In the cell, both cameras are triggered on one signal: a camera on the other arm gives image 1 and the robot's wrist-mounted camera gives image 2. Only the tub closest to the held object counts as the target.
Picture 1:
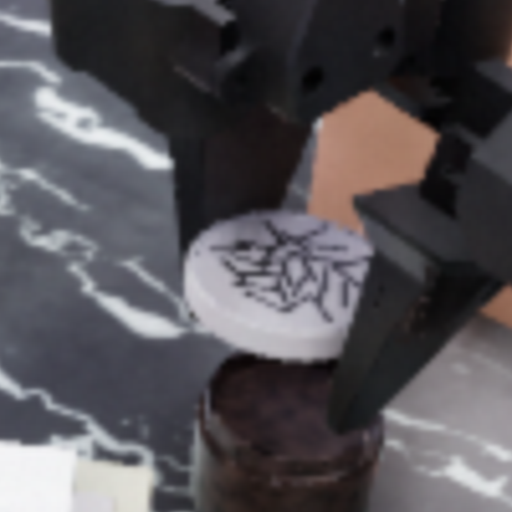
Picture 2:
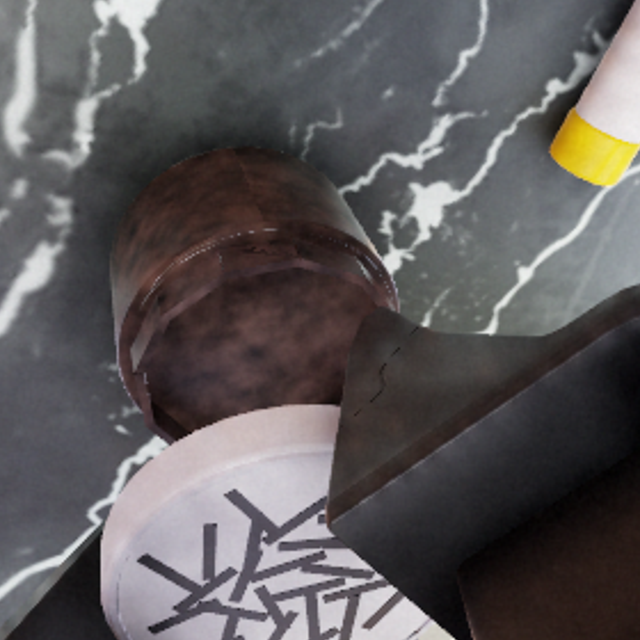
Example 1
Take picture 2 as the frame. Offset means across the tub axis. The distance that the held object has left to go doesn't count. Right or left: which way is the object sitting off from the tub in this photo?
left

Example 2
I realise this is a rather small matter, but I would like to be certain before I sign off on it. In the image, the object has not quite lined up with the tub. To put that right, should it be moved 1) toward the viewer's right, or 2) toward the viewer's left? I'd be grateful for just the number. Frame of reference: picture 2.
1

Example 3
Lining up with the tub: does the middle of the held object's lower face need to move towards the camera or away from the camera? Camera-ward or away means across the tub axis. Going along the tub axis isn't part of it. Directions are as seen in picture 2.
Towards

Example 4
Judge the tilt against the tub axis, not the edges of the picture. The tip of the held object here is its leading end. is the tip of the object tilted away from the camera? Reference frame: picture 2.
yes

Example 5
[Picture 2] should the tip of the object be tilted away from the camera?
no

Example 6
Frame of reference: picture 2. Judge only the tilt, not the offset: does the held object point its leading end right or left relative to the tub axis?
Right

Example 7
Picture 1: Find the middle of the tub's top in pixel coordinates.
x=294, y=399

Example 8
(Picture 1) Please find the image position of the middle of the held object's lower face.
x=287, y=298

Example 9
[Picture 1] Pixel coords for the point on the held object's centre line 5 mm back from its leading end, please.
x=290, y=280

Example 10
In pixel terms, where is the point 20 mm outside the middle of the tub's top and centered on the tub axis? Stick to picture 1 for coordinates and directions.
x=304, y=336

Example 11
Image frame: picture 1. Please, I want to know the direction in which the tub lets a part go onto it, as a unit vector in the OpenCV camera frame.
[-0.05, 0.70, 0.71]

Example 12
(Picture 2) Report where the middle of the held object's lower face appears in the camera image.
x=284, y=536

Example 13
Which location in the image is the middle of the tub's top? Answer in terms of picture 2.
x=273, y=374

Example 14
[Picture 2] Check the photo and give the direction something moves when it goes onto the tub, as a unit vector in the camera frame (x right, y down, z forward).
[-0.24, -0.60, 0.76]

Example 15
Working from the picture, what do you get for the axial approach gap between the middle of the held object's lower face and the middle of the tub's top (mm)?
27.3 mm

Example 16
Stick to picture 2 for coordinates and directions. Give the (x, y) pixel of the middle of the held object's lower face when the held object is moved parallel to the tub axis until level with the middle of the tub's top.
x=245, y=400

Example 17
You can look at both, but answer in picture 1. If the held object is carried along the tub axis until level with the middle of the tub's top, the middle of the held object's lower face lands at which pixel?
x=275, y=385
